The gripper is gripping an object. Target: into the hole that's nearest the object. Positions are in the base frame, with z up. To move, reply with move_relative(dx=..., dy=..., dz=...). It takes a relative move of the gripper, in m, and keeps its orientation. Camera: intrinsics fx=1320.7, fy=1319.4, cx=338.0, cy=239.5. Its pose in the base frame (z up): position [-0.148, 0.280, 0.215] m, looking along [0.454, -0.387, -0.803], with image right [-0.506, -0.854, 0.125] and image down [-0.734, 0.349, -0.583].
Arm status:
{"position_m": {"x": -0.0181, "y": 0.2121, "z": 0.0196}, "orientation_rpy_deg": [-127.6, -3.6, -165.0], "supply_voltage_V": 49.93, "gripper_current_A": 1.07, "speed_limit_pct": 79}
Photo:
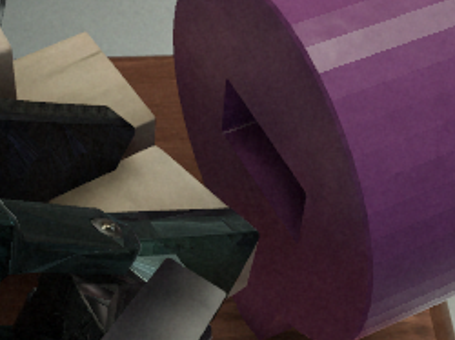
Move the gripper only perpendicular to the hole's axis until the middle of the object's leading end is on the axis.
move_relative(dx=0.0018, dy=0.0000, dz=0.0075)
